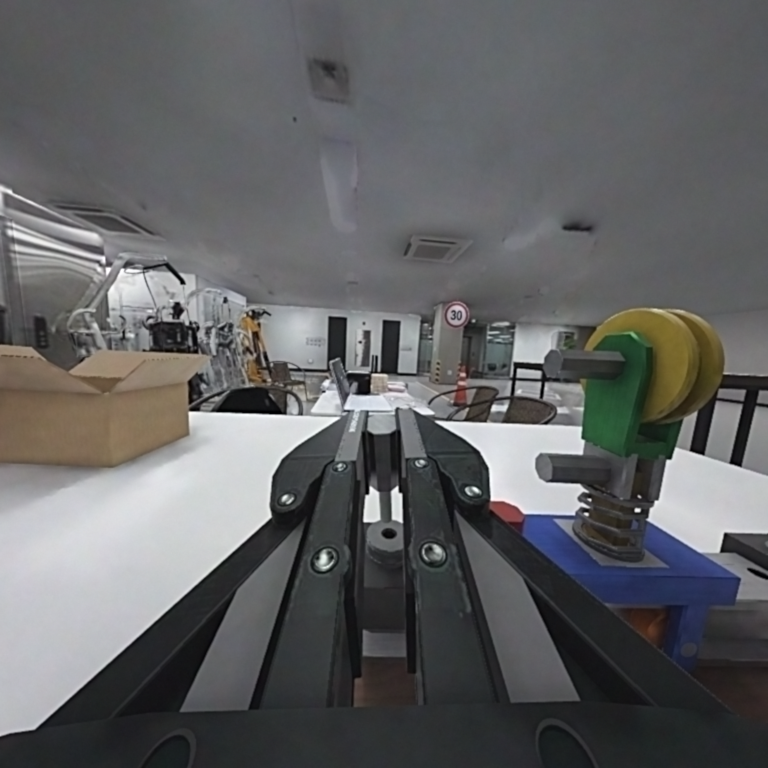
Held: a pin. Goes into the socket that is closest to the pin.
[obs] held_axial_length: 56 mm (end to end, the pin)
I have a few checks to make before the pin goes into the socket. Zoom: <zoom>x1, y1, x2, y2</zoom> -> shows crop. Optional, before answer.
<zoom>320, 460, 460, 600</zoom>
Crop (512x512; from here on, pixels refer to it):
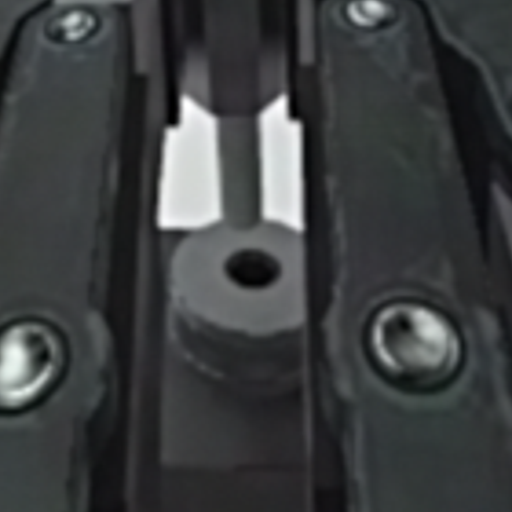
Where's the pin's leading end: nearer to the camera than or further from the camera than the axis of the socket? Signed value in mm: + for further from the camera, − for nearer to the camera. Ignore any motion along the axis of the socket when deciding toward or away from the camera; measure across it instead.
-9.2
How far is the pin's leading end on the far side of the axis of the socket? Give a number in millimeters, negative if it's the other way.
-9.2
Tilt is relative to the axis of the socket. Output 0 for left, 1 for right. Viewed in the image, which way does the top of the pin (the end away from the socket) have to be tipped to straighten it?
1
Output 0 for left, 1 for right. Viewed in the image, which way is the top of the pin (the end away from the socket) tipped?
0
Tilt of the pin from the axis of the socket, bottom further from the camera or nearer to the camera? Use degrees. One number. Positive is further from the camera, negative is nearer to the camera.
+18
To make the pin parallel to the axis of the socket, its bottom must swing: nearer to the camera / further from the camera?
Nearer
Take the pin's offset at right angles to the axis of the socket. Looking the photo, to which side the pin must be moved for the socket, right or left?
Right
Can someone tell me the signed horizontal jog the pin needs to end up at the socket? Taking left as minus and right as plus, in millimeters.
+1.9 mm
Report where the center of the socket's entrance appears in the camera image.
(252, 268)
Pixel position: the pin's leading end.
(242, 215)
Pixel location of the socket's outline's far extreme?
(253, 251)
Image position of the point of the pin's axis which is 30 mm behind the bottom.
(234, 46)
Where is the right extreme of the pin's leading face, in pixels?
(264, 216)
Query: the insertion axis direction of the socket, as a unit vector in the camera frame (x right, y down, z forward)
[-0.05, 0.99, 0.12]
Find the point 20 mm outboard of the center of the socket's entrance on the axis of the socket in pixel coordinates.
(260, 140)
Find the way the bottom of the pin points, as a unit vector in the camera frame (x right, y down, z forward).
[0.04, 0.91, 0.42]
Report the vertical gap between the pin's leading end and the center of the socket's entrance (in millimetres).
14.8 mm
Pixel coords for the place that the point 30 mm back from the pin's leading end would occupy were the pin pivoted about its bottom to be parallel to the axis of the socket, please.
(254, 2)
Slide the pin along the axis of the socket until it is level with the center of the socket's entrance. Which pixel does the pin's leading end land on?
(236, 315)
